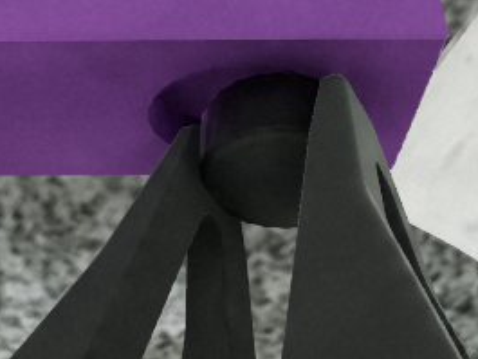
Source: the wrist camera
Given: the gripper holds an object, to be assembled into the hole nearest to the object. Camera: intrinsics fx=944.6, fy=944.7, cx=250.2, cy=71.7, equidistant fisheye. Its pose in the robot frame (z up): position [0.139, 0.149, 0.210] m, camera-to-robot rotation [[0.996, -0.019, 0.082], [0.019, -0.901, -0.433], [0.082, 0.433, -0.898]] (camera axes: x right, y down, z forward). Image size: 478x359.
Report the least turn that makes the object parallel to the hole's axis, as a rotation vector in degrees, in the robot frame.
[12, 5, 3]
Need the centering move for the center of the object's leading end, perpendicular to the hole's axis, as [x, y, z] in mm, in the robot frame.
[-6.9, -1.9, -1.1]
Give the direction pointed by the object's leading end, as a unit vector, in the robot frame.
[0.11, 0.31, -0.94]
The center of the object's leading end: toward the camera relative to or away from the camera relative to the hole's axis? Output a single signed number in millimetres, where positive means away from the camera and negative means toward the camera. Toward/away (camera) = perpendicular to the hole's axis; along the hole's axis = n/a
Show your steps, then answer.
Leading end at [282, 124], hole at [239, 114]
Gap along the axis ≈ 3.6 mm
Pushed straight in, it lands at [280, 106]
Its miss has a component of 4.3 px toward the camera
Scale that way ≈ 3.06 px/mm
Offset = 4.3 / 3.06 = 1.4 mm
=> -1.4
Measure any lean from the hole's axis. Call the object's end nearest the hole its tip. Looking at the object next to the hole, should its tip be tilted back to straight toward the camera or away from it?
Its tip should be tilted back toward the camera.
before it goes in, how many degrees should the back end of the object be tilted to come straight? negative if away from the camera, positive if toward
-12°
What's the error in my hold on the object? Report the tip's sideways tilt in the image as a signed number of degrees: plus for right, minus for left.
5°
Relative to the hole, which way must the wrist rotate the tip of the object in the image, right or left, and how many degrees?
Left, 5 degrees
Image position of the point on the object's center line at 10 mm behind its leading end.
[281, 170]
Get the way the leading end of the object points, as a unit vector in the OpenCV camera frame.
[0.04, -0.69, 0.72]
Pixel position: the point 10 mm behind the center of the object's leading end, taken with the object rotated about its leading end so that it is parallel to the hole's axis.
[287, 177]
